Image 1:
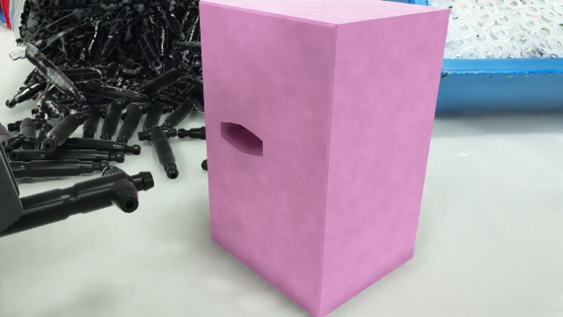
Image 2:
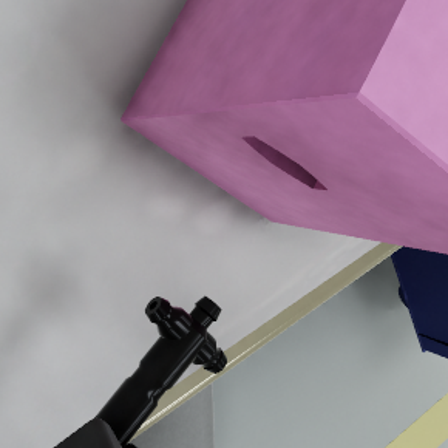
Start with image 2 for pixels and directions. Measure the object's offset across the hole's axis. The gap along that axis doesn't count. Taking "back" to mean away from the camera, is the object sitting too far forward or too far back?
too far back
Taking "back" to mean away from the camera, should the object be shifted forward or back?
forward
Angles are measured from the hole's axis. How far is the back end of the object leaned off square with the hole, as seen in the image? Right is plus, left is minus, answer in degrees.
-11°
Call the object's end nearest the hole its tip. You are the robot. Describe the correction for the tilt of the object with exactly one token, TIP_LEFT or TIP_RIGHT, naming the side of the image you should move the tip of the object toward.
TIP_LEFT
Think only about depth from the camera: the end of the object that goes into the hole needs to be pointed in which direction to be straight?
Toward the camera
